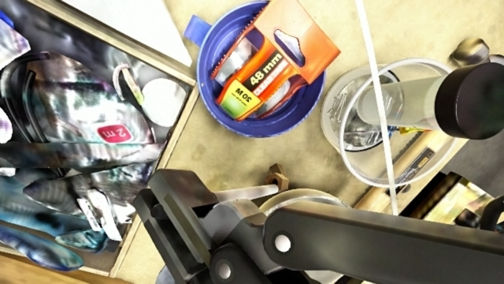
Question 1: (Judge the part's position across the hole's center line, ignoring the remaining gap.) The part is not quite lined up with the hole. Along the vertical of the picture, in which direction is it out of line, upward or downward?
Downward
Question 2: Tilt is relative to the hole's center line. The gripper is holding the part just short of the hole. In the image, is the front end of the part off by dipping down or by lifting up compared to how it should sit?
up
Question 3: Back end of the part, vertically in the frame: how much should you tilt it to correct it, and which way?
3°, up
